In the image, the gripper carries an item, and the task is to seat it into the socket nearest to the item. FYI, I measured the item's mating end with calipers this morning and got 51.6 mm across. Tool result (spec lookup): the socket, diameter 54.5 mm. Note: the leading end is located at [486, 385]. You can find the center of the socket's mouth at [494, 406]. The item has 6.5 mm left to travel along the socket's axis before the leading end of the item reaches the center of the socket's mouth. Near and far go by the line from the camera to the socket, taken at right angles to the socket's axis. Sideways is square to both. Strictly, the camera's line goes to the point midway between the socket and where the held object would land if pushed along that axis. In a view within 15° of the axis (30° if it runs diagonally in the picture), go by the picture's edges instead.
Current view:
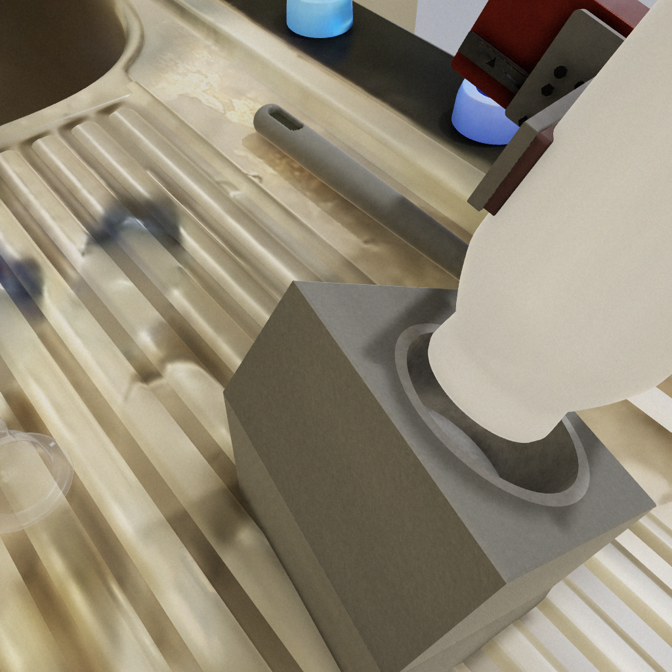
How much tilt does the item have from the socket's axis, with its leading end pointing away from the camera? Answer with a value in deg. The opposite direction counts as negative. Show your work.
If it were straight, the item would be seen about 64° from end-on
It's seen about 63° from end-on
Its rear end leans 64 - 63 = 1° nearer to the camera, so its leading end points further from the camera
So: 1
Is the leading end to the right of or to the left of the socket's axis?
left
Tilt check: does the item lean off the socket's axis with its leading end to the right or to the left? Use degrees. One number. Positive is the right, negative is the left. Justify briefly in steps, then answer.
Leading end at [486, 385]
50 mm back along its center line: [632, 233]
If it were straight, that would be at [629, 230]
The difference has a component of 4.6 px to the right
At about 4.83 px/mm, that's 4.6 / 4.83 = 1.0 mm
Its rear end leans asin(1.0 / 50) = 1° that way, so its leading end points to the left
So: -1
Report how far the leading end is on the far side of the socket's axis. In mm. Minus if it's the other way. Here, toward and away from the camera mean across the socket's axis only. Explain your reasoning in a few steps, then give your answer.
Leading end at [486, 385], socket at [494, 406]
Gap along the axis ≈ 6.5 mm
Pushed straight in, it lands at [470, 403]
Its miss has a component of 13.6 px nearer to the camera
Scale that way ≈ 1.79 px/mm
Offset = 13.6 / 1.79 = 7.6 mm
So: -7.6
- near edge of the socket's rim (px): [458, 446]
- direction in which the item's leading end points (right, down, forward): [-0.51, 0.69, 0.52]
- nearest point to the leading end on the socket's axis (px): [509, 389]
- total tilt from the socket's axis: 1°
